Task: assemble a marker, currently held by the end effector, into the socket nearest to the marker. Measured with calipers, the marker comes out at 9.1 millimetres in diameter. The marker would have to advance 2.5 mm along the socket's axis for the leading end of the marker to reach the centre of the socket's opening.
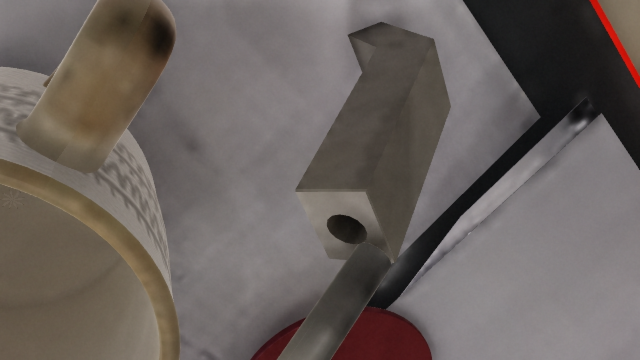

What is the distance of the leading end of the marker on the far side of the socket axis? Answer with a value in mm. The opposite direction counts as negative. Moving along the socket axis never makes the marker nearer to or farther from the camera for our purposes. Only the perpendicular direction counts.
0.7
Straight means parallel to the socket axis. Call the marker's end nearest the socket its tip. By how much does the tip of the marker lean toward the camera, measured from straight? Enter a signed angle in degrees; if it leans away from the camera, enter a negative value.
13°
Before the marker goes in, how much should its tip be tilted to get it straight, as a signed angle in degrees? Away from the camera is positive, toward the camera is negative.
+13°
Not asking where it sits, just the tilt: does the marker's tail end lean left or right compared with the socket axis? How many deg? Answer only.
left, 11°
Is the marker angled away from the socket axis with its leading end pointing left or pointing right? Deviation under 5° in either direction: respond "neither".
right
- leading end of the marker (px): (375, 253)
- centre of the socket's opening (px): (346, 229)
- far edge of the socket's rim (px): (342, 241)
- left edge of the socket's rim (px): (326, 221)
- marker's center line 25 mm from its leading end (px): (313, 345)
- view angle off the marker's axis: 67°
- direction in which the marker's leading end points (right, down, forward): [0.56, -0.71, 0.43]
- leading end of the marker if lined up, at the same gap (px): (343, 237)
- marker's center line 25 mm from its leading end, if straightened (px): (338, 349)
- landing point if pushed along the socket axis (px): (379, 245)
